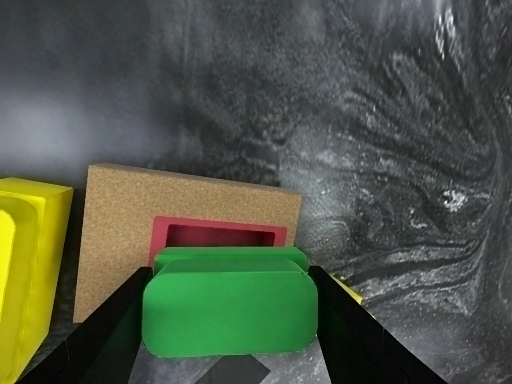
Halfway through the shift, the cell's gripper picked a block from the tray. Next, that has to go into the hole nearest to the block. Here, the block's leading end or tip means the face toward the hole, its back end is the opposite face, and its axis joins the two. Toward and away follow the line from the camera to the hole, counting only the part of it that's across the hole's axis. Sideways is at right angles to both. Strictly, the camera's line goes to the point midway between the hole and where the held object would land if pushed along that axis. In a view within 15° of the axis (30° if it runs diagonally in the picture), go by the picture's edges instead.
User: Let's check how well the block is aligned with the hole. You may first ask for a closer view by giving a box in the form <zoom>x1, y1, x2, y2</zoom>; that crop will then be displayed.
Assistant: <zoom>80, 134, 330, 384</zoom>
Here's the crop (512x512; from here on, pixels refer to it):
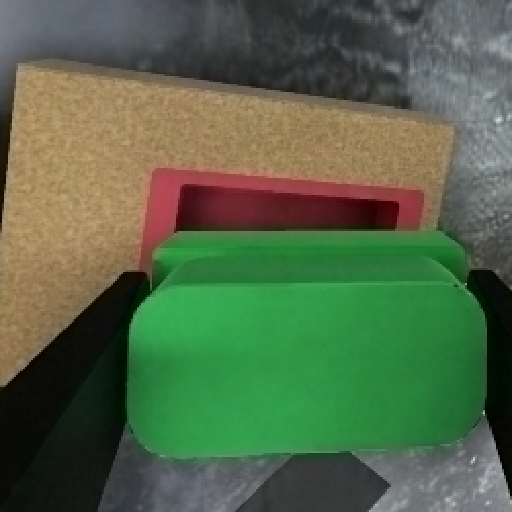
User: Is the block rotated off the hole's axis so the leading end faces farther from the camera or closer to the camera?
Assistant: Farther
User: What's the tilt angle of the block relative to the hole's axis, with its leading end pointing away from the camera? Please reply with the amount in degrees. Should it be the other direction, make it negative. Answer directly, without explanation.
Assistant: 15
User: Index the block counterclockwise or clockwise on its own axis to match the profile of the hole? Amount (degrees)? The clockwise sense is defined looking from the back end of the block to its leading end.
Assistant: 7 deg clockwise
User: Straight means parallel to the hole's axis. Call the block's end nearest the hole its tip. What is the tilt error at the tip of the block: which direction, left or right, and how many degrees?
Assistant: Right, 7°
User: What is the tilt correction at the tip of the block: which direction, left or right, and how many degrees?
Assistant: Left, 7°
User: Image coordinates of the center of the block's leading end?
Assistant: [311, 298]
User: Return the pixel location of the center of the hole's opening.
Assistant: [289, 248]
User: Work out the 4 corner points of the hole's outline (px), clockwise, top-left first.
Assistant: [181, 183], [400, 201], [382, 302], [165, 300]
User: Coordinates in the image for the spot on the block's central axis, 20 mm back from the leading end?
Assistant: [312, 328]
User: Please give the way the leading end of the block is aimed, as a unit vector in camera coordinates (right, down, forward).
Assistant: [-0.10, 0.03, 0.99]
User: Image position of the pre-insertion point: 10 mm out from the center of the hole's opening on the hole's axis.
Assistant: [296, 261]
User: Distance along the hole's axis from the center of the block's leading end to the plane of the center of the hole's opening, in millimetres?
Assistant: 32.1 mm
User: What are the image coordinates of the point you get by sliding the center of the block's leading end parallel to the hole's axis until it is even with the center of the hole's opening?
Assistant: [286, 247]
